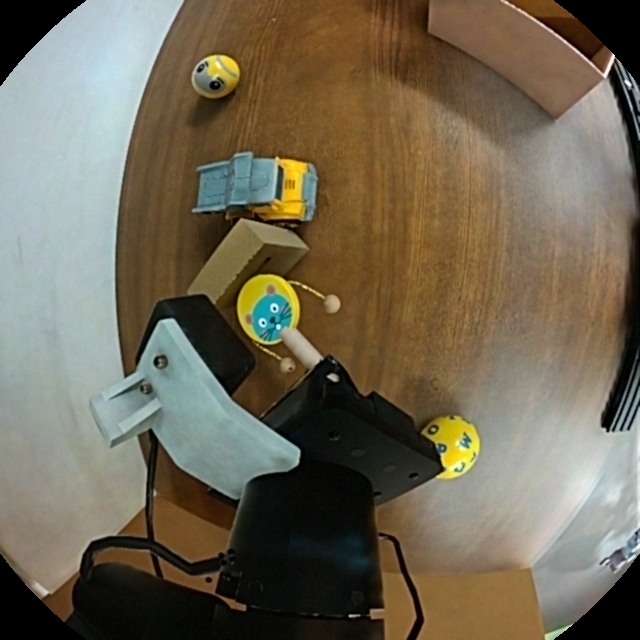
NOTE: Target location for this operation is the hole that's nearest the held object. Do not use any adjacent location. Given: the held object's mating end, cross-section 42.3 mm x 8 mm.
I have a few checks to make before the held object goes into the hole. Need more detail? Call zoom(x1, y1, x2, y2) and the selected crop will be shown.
zoom(180, 190, 340, 350)
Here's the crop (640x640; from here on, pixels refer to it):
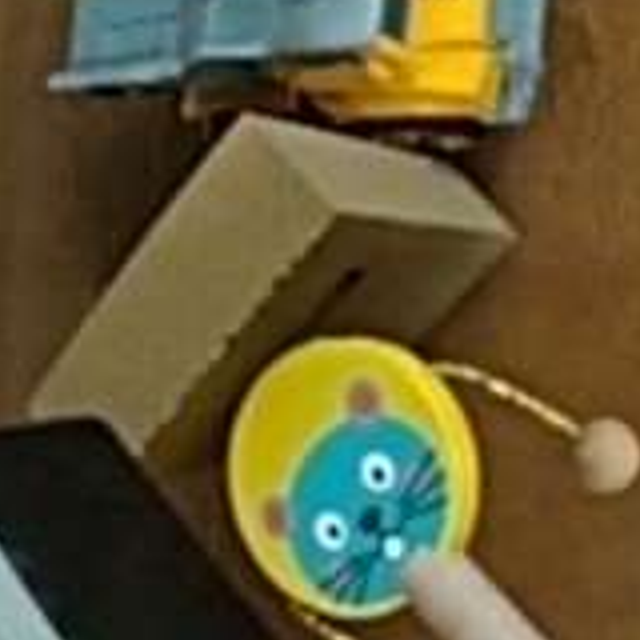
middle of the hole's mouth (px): (289, 348)
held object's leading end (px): (264, 384)
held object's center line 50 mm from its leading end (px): (433, 573)
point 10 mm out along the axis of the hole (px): (321, 384)
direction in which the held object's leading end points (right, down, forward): [-0.68, -0.71, 0.16]
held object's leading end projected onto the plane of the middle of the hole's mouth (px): (254, 373)
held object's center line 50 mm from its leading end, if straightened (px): (433, 579)
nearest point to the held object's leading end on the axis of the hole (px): (299, 359)
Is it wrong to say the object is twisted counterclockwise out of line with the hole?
No
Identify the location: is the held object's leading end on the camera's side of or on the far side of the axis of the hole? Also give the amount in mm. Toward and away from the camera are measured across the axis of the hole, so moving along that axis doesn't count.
Hard to tell from this view: probably between 6.0 mm to the camera's side and 5.0 mm to the far side. I'd look again from closer, or from another side.
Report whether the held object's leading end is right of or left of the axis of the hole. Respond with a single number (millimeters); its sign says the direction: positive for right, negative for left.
-8.4
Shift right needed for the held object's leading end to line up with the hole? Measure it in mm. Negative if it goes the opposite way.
8.4
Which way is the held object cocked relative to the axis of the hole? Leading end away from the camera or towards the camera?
away
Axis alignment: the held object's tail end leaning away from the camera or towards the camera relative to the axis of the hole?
towards
